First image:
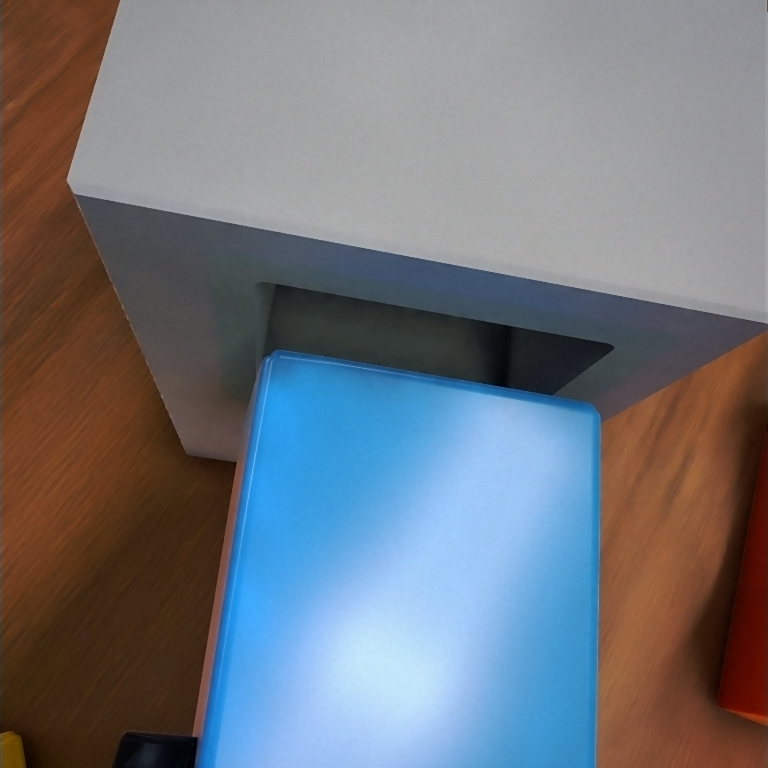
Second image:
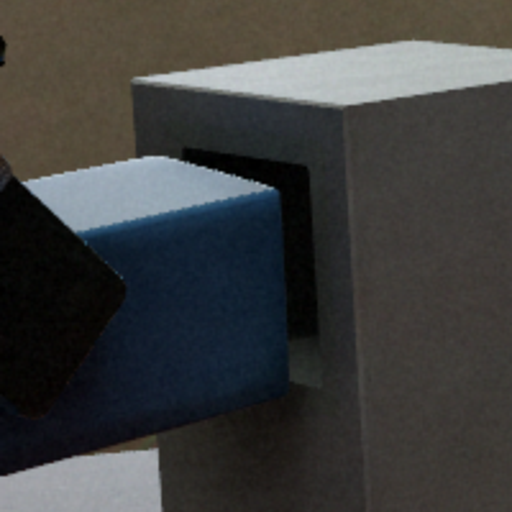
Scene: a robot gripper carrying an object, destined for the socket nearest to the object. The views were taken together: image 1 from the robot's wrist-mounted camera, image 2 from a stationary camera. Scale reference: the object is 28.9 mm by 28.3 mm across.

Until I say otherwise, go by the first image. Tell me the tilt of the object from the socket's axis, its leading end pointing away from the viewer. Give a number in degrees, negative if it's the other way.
-3
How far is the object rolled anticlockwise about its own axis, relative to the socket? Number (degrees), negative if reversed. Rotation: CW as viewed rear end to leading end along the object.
-5
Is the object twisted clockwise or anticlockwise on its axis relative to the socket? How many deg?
5° clockwise
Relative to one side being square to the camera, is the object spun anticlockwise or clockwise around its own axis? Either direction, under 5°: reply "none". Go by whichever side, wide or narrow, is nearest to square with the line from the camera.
Clockwise
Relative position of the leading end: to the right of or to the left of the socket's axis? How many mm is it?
0.4 mm left
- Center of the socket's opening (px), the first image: [406, 372]
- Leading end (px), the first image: [397, 411]
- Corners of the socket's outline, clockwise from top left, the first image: [255, 280], [619, 345], [502, 432], [255, 392]
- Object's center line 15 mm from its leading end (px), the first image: [381, 570]
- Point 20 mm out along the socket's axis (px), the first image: [382, 582]
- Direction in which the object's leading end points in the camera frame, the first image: [0.10, -0.96, 0.28]
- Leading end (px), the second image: [225, 273]
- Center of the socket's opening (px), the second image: [250, 265]
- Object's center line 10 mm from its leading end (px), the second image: [164, 288]
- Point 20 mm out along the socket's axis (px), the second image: [125, 289]
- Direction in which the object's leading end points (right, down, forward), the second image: [0.72, -0.20, 0.66]
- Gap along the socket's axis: 3.9 mm
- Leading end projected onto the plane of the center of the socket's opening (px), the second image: [249, 269]
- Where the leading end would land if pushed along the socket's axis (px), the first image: [402, 374]
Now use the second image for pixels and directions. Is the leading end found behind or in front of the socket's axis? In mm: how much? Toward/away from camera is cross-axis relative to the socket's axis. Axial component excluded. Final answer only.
0.4 mm behind
